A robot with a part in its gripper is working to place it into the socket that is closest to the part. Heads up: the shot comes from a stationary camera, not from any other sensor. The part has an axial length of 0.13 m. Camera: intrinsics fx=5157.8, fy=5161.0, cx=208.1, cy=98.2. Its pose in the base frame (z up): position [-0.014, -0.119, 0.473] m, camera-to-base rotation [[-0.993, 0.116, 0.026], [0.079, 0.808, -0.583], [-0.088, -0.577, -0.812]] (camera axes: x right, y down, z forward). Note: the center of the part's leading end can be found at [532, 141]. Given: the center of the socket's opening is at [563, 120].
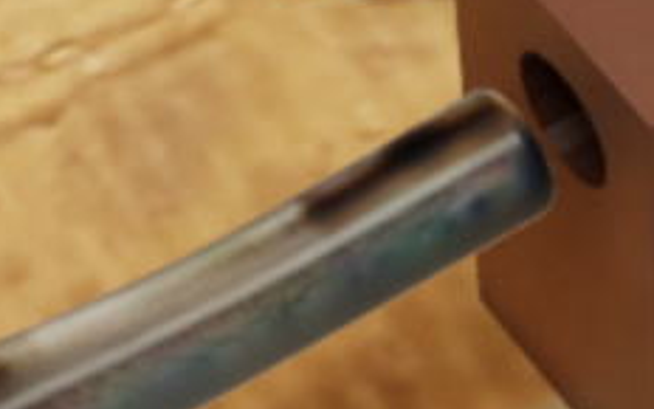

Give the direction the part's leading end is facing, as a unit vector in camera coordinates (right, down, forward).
[0.87, -0.44, 0.20]
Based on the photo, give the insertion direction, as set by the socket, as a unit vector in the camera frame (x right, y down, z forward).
[0.84, -0.48, 0.25]
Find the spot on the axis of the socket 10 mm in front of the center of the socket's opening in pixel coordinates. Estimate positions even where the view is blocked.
[479, 169]
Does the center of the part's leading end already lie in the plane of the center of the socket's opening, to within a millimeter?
no
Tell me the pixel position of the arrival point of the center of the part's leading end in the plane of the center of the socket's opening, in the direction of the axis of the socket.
[563, 123]
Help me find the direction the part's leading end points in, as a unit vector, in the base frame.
[-0.91, -0.41, 0.01]
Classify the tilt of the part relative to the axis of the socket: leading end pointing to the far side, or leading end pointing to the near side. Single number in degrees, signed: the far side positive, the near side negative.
-3
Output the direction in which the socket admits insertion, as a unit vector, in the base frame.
[-0.88, -0.47, 0.00]
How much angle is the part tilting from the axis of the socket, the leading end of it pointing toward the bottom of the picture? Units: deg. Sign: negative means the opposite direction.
3
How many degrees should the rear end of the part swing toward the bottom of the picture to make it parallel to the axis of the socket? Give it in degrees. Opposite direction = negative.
3
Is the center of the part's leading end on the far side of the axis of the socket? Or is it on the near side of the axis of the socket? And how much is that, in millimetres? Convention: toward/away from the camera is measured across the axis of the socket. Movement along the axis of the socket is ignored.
far side, 0.3 mm
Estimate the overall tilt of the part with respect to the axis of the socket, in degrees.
4°
